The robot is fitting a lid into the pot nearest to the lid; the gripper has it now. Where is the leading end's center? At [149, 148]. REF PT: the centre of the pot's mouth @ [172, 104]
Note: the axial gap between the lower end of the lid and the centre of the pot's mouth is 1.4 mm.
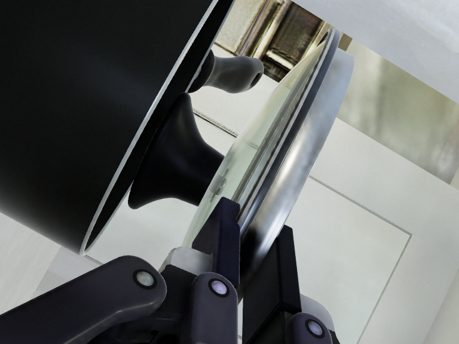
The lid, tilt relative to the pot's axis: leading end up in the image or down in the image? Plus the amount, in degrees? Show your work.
Leading end at [149, 148]
50 mm back along its center line: [243, 198]
If it were straight, that would be at [241, 200]
The difference has a component of 2.7 px up in the image
At about 2.1 px/mm, that's 2.7 / 2.1 = 1.3 mm
Its rear end leans asin(1.3 / 50) = 1° that way, so its leading end points down in the image
Answer: 1° down
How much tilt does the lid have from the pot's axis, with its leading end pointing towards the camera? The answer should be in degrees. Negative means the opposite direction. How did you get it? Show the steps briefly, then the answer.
If it were straight, the lid would be seen about 87° from end-on
It's seen about 81° from end-on
Its rear end leans 87 - 81 = 6° towards the camera, so its leading end points away from the camera
Answer: -6
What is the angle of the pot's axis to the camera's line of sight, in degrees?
87
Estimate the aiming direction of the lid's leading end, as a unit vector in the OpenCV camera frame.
[-0.88, -0.47, 0.00]
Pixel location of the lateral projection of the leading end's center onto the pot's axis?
[174, 106]
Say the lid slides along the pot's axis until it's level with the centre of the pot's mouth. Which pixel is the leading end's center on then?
[147, 147]
